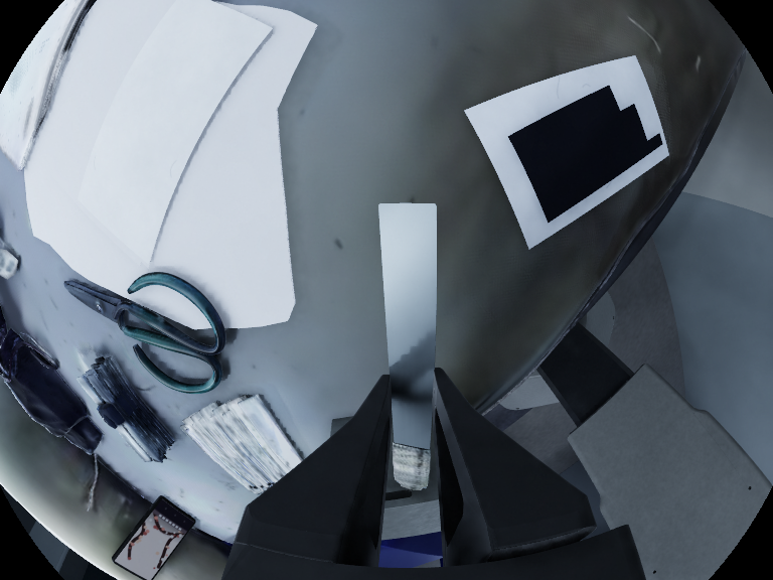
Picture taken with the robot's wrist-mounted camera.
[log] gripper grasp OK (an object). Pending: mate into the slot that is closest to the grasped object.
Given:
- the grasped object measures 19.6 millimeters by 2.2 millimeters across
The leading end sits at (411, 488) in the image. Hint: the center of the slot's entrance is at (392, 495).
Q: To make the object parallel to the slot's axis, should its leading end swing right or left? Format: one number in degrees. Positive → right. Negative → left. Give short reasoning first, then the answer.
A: Leading end at (411, 488)
50 mm back along its center line: (411, 437)
If it were straight, that would be at (393, 438)
The difference has a component of 16.3 px right
At about 2.2 px/mm, that's 16.3 / 2.2 = 7.4 mm
Its tail end leans asin(7.4 / 50) = 9° that way, so its leading end points left
Answer: 9

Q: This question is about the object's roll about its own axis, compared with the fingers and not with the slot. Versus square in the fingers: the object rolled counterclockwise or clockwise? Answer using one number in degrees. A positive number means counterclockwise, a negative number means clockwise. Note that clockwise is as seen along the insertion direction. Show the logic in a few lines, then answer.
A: Across its leading end, its midline runs from (401, 485) to (421, 490)
Square in the fingers, that would run from (400, 488) to (421, 487)
So it's rolled about 16° clockwise
Answer: -16

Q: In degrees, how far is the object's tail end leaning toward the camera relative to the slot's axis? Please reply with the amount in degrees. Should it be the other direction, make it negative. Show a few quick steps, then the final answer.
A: Leading end at (411, 488)
50 mm back along its center line: (411, 437)
If it were straight, that would be at (393, 438)
The difference has a component of 4.7 px toward the camera
At about 1.66 px/mm, that's 4.7 / 1.66 = 2.8 mm
Its tail end leans asin(2.8 / 50) = 3° that way, so its leading end points away from the camera
Answer: 3

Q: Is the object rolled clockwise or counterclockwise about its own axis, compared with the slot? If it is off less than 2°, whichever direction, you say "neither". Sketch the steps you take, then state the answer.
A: Across its leading end, its midline runs from (401, 485) to (421, 490)
Matched to the slot, that would run from (400, 489) to (421, 486)
So it's rolled about 22° clockwise
Answer: clockwise
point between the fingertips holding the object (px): (411, 382)
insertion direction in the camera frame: [0.21, 0.90, 0.39]
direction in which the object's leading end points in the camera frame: [0.05, 0.91, 0.40]
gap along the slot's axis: 3.1 mm
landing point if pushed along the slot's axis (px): (411, 490)
